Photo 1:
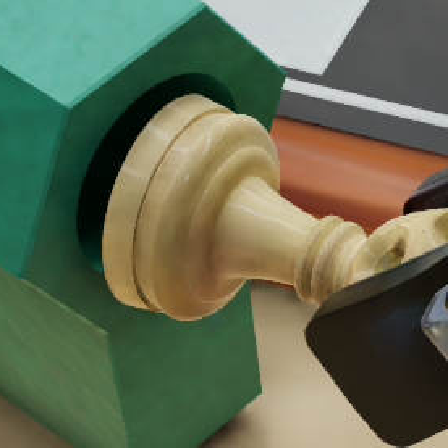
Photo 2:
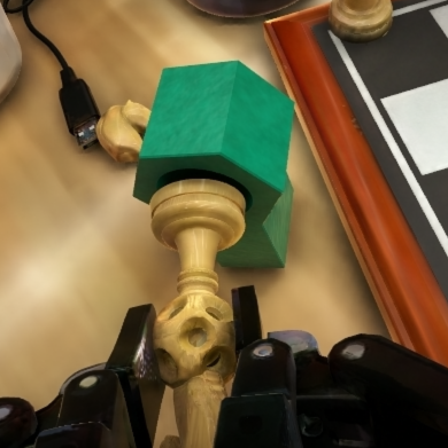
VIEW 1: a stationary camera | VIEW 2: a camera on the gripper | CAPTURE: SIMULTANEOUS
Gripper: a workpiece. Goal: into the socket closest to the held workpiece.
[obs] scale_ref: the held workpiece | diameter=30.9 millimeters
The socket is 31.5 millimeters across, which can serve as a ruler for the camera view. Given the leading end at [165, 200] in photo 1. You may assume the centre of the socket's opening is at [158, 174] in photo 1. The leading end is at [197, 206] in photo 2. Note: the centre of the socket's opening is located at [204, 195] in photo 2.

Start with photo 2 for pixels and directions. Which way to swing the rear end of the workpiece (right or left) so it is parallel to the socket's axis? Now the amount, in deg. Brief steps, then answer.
Leading end at [197, 206]
50 mm back along its center line: [200, 359]
If it were straight, that would be at [165, 361]
The difference has a component of 33.1 px right
At about 3.61 px/mm, that's 33.1 / 3.61 = 9.2 mm
Its rear end leans asin(9.2 / 50) = 11° that way, so its leading end points left
Answer: Left, 11°

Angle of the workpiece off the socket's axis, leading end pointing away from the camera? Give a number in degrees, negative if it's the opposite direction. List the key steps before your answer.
If it were straight, the workpiece would be seen about 63° from end-on
It's seen about 57° from end-on
Its rear end leans 63 - 57 = 6° toward the camera, so its leading end points away from the camera
Answer: 6

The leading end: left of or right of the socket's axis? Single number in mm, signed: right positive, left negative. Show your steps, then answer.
Leading end at [197, 206], socket at [204, 195]
Gap along the axis ≈ 3.3 mm
Pushed straight in, it lands at [199, 197]
Its miss has a component of 4.2 px left
Scale that way ≈ 3.09 px/mm
Offset = 4.2 / 3.09 = 1.4 mm
Answer: -1.4
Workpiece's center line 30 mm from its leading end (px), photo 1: [349, 268]
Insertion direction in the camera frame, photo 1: [-0.70, -0.45, 0.56]
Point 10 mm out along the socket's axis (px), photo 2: [198, 222]
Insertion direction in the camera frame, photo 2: [0.16, -0.84, 0.51]
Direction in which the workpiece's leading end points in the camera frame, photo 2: [-0.03, -0.81, 0.58]
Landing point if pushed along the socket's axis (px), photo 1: [148, 190]

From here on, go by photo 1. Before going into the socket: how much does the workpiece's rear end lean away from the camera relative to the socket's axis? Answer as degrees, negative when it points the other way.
6

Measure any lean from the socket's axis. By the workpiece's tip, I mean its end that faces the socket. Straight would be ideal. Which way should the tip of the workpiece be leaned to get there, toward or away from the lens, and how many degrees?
Away from the lens, 6°
